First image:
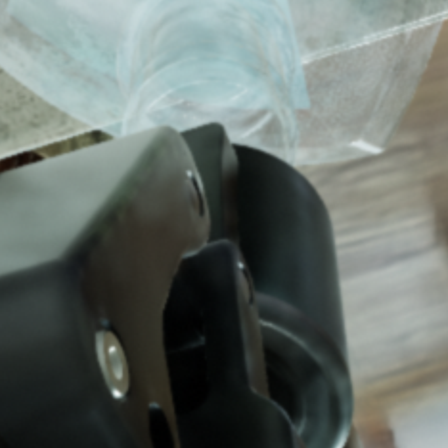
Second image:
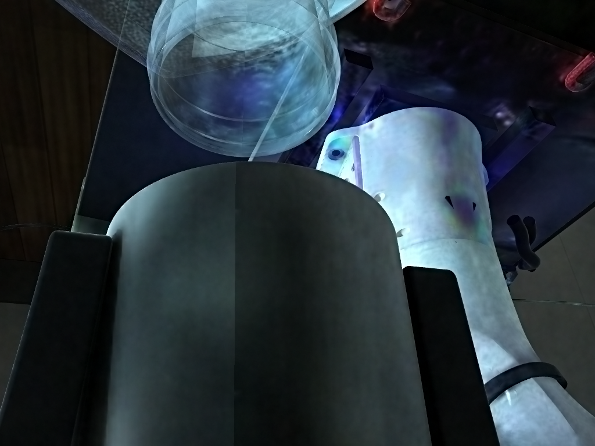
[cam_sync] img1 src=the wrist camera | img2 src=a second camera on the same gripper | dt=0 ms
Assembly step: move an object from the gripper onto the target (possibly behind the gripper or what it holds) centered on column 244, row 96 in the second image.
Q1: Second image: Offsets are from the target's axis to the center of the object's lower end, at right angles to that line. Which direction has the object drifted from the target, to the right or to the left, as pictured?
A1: It has drifted to the right.
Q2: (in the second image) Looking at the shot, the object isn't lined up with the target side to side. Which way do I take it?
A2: Left
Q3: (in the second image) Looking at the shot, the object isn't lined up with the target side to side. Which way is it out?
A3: Right
